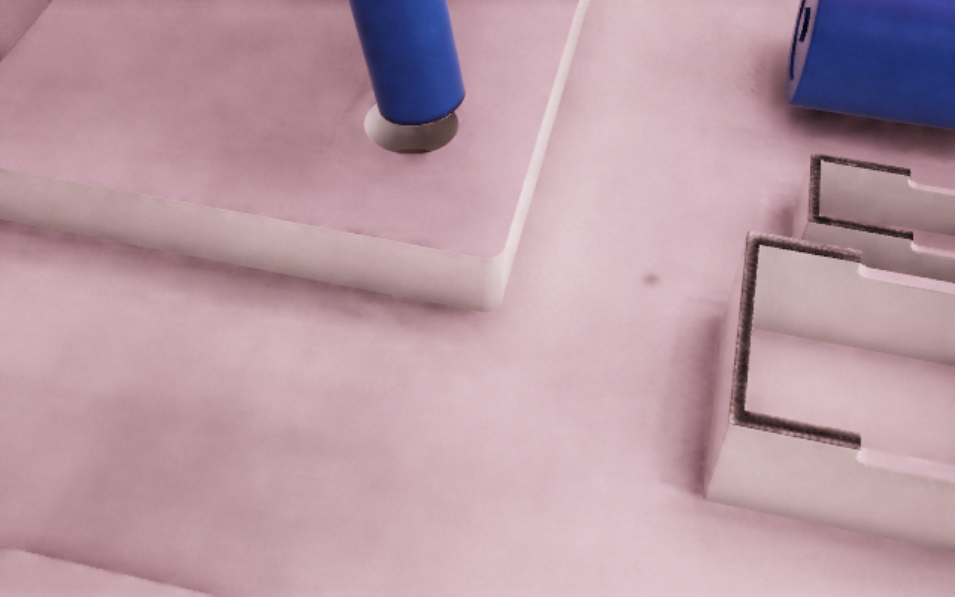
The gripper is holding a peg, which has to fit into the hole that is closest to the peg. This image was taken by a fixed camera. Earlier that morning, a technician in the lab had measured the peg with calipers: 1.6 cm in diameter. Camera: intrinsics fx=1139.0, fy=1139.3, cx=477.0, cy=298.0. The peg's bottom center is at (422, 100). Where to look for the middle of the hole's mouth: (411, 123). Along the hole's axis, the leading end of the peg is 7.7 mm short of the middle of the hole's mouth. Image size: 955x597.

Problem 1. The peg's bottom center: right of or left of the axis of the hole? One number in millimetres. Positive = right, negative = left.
2.0
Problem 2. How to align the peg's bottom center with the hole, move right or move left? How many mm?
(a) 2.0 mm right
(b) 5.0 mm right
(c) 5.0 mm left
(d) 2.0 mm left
d
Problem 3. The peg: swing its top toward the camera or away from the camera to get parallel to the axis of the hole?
Toward
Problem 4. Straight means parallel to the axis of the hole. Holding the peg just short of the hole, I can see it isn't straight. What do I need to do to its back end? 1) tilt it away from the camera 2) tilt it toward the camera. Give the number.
2
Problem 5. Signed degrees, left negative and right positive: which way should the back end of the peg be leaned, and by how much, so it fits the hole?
+11°
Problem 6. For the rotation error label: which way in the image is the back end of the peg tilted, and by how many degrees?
Left, 11°
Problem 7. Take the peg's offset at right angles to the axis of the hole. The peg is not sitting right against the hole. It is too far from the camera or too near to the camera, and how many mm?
Too near to the camera, by 3.2 mm.
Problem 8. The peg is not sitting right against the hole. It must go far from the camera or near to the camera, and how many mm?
Far from the camera, by 3.2 mm.
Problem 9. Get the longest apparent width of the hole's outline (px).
93
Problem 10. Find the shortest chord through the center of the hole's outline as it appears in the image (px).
59
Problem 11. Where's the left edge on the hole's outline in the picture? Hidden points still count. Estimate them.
(364, 123)
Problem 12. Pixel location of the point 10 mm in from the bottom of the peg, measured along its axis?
(410, 53)
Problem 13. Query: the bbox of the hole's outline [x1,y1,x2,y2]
[365, 94, 457, 153]
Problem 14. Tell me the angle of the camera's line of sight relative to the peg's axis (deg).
56
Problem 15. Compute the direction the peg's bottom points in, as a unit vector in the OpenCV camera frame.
[0.16, 0.70, 0.70]
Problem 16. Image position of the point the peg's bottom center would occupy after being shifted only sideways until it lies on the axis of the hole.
(411, 89)
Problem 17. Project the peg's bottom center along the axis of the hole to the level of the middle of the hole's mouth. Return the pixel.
(422, 134)
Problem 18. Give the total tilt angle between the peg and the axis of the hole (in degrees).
12
